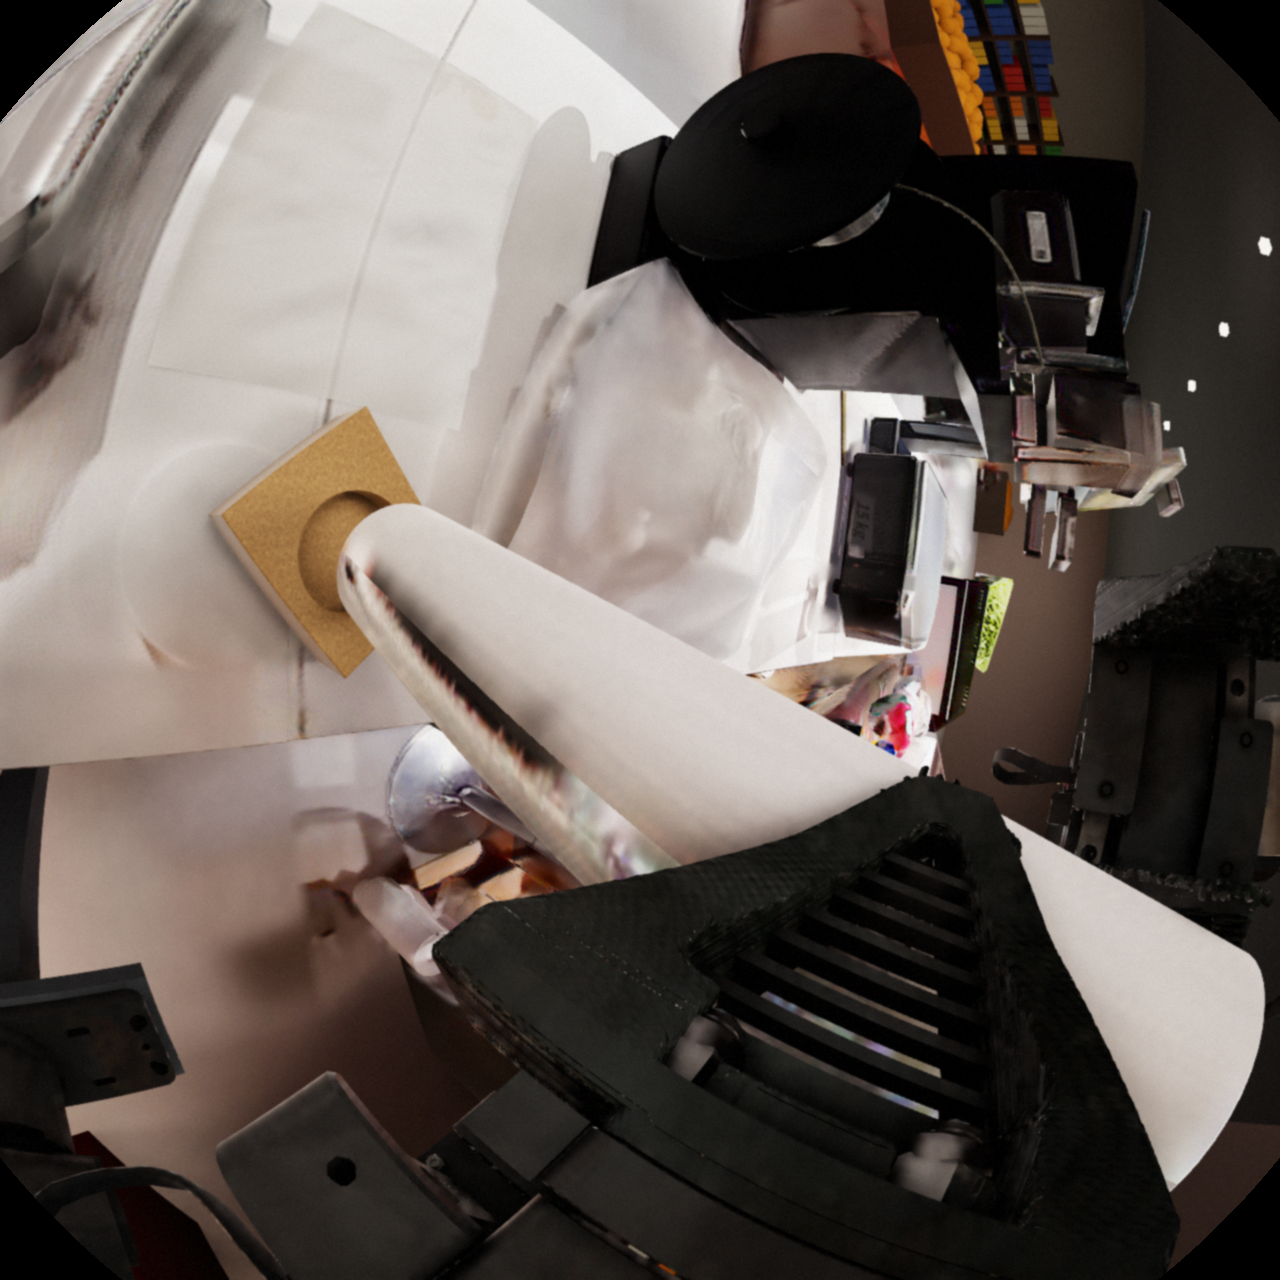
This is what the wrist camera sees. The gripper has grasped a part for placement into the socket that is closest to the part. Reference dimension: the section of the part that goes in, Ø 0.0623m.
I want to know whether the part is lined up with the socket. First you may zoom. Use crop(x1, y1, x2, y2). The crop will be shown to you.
crop(80, 290, 870, 1080)
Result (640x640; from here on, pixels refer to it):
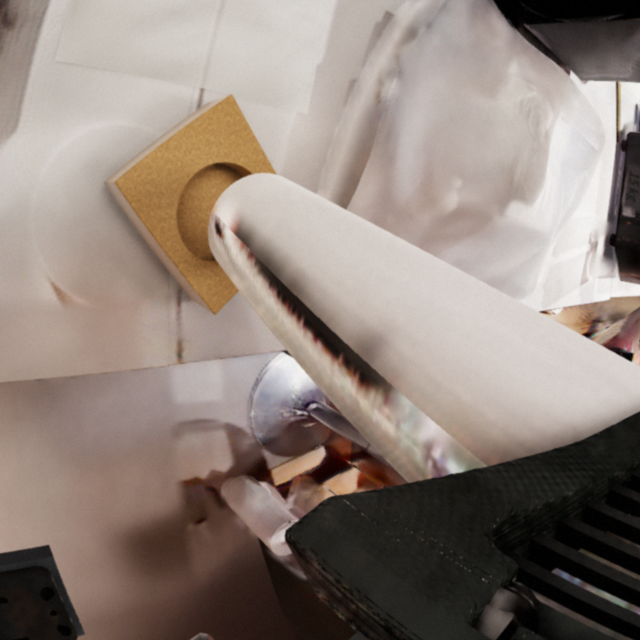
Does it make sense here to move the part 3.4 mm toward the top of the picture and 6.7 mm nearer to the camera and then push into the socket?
No. Tilt the part's rear end 12° toward the top of the picture and 5° further from the camera, pivoting on its leading end. Then make that move, and guide it straight in.
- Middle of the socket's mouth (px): (223, 213)
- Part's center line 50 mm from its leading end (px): (293, 255)
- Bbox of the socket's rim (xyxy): [176, 162, 267, 264]
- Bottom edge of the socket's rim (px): (214, 265)
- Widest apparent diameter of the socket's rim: 103 px
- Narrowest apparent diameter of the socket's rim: 90 px
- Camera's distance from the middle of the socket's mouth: 29.8 cm
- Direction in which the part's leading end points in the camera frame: [-0.67, -0.38, 0.64]
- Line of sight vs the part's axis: 26°
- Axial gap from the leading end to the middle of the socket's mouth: 37.6 mm
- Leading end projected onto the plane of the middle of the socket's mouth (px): (232, 221)
